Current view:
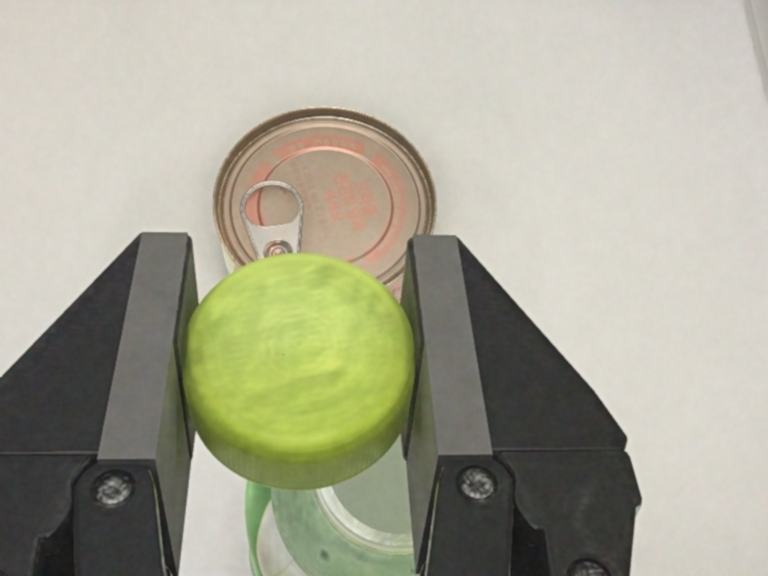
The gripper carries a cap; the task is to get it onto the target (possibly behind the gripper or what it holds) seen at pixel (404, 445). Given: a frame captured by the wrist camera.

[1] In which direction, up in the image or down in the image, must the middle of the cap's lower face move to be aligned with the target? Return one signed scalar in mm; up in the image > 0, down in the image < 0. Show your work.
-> Lower end at (300, 383), target at (404, 445)
Gap along the axis ≈ 29.2 mm
Pushed straight on, it lands at (304, 437)
Its miss has a component of 6.5 px up in the image
Scale that way ≈ 5.88 px/mm
Offset = 6.5 / 5.88 = 1.1 mm
So: -1.1
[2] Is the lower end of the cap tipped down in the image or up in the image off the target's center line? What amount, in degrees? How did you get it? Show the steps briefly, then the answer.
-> Lower end at (300, 383)
10 mm back along its center line: (299, 350)
If it were straight, that would be at (299, 359)
The difference has a component of 9.9 px up in the image
At about 7.38 px/mm, that's 9.9 / 7.38 = 1.3 mm
Its tail end leans asin(1.3 / 10) = 7° that way, so its lower end points down in the image
So: 7 degrees down
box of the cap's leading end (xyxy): [187, 288, 411, 491]
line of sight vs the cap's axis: 26 degrees
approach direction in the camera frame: [-0.06, 0.40, 0.91]
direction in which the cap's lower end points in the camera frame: [-0.06, 0.52, 0.85]
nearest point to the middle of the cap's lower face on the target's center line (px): (422, 393)
